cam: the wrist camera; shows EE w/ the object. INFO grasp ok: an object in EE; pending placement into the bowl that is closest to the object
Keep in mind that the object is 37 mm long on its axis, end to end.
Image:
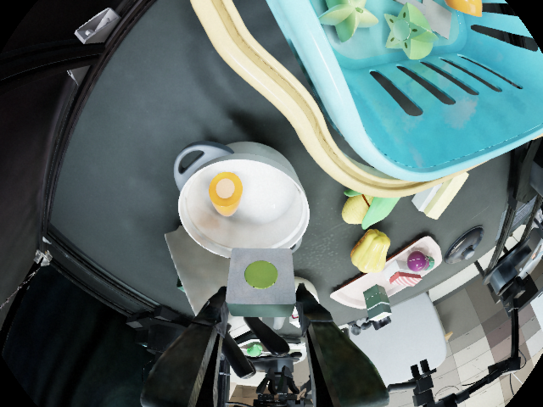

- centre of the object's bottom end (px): [261, 257]
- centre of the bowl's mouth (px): [242, 219]
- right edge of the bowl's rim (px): [306, 225]
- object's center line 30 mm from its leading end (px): [261, 300]
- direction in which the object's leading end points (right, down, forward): [-0.01, -0.65, 0.76]
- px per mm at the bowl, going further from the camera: 0.8
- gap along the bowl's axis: 51.7 mm
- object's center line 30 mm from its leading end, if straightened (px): [261, 299]
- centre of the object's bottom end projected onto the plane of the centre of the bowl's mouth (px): [263, 207]
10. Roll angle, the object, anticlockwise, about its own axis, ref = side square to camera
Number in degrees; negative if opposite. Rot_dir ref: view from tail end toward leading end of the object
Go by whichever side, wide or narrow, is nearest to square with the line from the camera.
1.4
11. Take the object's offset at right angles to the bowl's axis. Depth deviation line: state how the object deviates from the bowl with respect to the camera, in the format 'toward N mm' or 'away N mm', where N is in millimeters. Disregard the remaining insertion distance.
toward 16.3 mm
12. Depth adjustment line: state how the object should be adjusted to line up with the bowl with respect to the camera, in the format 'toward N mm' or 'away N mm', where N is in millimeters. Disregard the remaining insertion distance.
away 16.3 mm
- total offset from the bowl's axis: 23.2 mm
